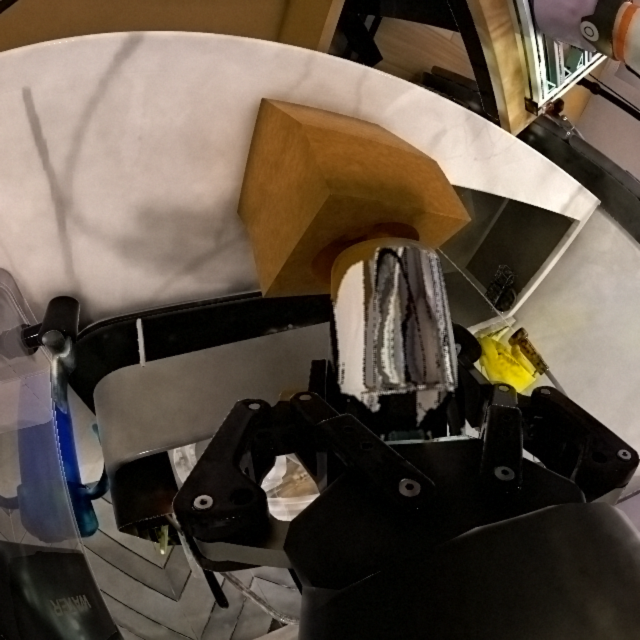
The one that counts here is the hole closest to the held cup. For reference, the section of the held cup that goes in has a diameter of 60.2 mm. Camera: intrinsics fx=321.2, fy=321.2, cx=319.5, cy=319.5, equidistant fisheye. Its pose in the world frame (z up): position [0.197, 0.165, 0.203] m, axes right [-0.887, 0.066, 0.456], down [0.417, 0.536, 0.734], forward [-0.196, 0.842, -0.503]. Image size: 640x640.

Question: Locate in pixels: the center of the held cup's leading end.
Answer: (385, 260)
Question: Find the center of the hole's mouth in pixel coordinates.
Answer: (365, 257)
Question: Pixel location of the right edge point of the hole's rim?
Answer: (419, 236)
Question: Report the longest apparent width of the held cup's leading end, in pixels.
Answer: 100
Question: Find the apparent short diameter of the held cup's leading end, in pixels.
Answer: 43
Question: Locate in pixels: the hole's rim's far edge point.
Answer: (374, 276)
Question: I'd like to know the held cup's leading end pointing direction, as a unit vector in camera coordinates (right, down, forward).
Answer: [-0.01, -0.97, 0.26]
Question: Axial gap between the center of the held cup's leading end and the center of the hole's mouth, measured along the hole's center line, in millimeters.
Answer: 8.4 mm
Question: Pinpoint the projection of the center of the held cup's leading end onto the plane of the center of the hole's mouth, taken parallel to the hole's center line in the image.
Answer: (380, 246)
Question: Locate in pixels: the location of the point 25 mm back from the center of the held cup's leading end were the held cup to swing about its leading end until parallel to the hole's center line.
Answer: (402, 302)
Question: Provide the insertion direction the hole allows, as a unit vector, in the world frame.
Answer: [-0.20, -0.26, -0.94]
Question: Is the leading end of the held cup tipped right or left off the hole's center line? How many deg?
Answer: 15.4 deg right
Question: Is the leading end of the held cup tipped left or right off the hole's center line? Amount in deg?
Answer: 15.4 deg right
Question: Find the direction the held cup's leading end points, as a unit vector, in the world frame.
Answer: [-0.45, -0.30, -0.84]
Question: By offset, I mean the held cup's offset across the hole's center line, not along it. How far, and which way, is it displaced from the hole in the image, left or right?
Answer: 9.4 mm right
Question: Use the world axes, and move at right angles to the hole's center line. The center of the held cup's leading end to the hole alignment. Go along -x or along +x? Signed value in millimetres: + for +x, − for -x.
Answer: 6.5
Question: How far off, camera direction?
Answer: 5.5 mm too close to the camera.
